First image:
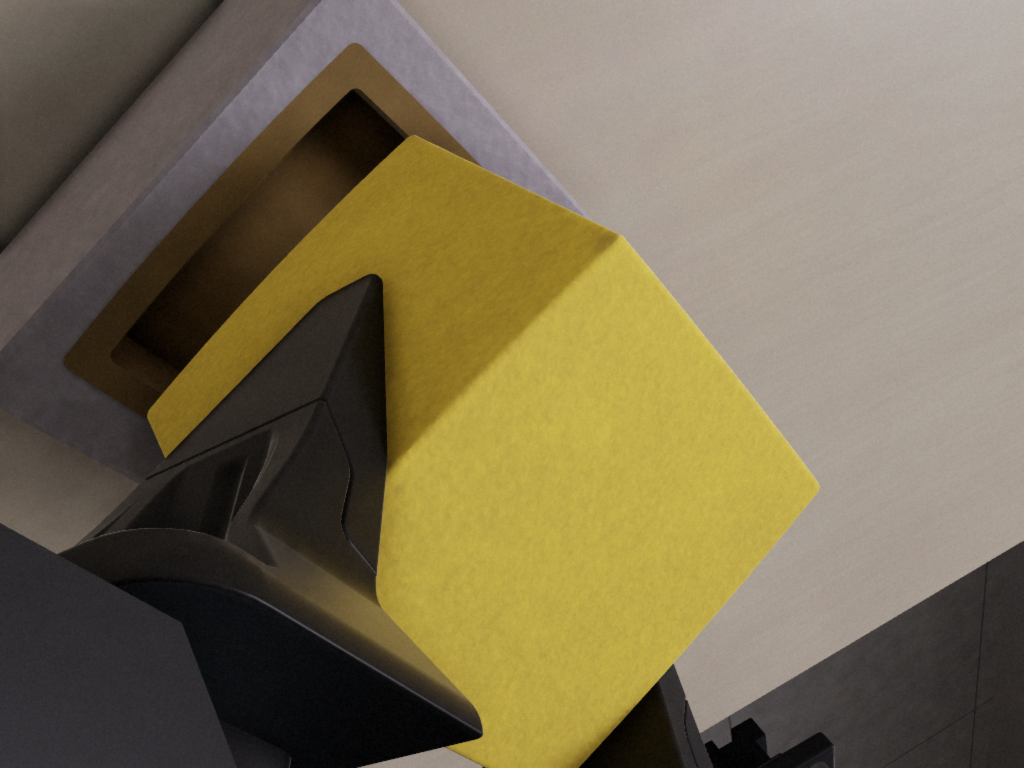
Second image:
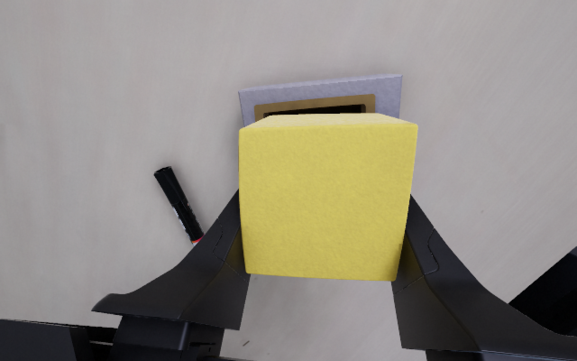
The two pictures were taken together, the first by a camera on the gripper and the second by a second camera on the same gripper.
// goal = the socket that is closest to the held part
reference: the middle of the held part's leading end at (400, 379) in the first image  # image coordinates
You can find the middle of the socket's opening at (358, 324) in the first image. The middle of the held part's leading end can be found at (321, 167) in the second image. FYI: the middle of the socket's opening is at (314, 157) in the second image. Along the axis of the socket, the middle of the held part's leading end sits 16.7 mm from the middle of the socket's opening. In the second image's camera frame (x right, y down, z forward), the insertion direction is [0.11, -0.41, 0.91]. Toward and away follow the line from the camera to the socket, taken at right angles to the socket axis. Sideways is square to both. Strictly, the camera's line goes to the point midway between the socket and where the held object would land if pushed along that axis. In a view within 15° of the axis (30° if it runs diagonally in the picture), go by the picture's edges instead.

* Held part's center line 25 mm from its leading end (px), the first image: (463, 441)
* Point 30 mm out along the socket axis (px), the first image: (415, 400)
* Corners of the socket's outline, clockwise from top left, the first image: (352, 77), (571, 297), (364, 519), (100, 357)
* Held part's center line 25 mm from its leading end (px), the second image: (321, 181)
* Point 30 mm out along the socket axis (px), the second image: (314, 175)
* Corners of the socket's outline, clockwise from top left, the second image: (260, 112), (366, 103), (363, 197), (273, 200)
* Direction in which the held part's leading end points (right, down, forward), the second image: [0.13, -0.33, 0.94]
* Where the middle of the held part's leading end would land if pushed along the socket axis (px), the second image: (321, 158)
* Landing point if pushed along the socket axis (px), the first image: (370, 339)
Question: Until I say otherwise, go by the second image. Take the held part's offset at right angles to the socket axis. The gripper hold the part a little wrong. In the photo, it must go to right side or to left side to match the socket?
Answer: Left side
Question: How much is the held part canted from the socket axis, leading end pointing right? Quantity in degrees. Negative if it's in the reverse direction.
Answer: +1
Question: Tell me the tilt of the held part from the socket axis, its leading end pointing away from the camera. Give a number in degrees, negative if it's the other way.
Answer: +5
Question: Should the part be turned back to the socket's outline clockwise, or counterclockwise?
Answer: counterclockwise
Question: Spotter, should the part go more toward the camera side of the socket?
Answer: Yes
